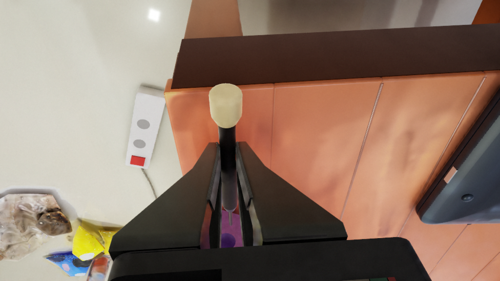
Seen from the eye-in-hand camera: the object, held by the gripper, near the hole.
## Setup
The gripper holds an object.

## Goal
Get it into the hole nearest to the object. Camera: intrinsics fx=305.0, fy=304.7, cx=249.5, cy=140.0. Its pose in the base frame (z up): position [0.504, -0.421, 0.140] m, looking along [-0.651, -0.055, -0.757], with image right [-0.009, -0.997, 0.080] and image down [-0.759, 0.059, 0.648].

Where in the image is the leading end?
[230, 225]

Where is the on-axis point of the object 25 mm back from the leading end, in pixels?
[230, 206]

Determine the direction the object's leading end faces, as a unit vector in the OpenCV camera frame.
[-0.03, 0.66, 0.75]

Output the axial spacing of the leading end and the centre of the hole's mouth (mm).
14 mm

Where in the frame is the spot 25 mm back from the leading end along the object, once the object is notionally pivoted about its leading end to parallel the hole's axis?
[230, 201]

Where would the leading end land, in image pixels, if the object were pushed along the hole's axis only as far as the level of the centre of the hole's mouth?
[231, 237]

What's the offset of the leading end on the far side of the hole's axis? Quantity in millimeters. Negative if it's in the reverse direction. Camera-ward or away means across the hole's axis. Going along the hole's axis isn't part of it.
+3

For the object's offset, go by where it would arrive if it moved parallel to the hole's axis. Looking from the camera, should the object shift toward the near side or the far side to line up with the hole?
Near side

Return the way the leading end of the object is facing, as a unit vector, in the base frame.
[-0.99, 0.03, -0.14]

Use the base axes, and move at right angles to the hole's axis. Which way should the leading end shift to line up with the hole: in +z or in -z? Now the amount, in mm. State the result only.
+z, 3 mm

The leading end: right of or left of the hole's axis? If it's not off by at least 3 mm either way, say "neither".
Right

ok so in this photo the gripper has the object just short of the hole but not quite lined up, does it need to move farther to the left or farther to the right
farther to the left

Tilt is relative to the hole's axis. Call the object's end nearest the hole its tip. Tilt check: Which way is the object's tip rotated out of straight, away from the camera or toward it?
The tip is rotated 8° away from the camera.

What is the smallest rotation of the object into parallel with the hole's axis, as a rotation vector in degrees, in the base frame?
[0, 8, 0]
